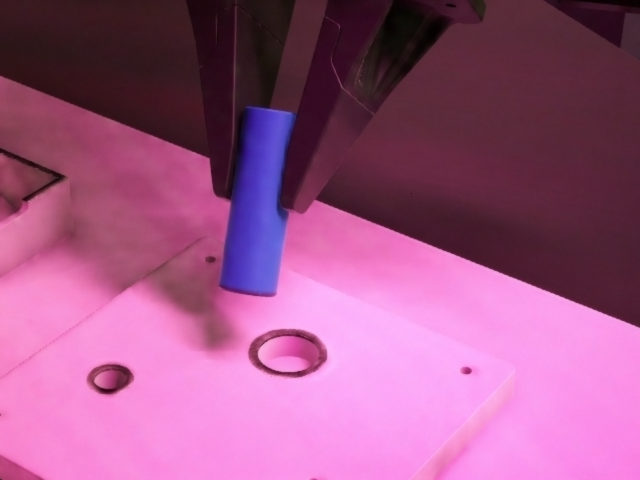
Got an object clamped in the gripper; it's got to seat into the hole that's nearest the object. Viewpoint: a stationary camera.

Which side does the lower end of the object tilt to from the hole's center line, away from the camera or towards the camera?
towards
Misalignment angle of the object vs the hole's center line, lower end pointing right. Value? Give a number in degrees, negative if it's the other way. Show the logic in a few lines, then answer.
Lower end at [247, 292]
30 mm back along its center line: [263, 182]
If it were straight, that would be at [246, 198]
The difference has a component of 17.2 px right
At about 3.79 px/mm, that's 17.2 / 3.79 = 4.5 mm
Its upper end leans asin(4.5 / 30) = 9° that way, so its lower end points left
Answer: -9
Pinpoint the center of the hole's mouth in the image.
[288, 352]
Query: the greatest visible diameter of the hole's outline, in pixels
61
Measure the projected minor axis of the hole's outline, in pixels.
38
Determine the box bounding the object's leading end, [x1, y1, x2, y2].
[218, 286, 276, 297]
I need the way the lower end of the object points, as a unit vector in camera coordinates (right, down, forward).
[-0.15, 0.99, 0.06]
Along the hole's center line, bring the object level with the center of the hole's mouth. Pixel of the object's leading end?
[248, 352]
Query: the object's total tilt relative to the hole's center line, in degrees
31
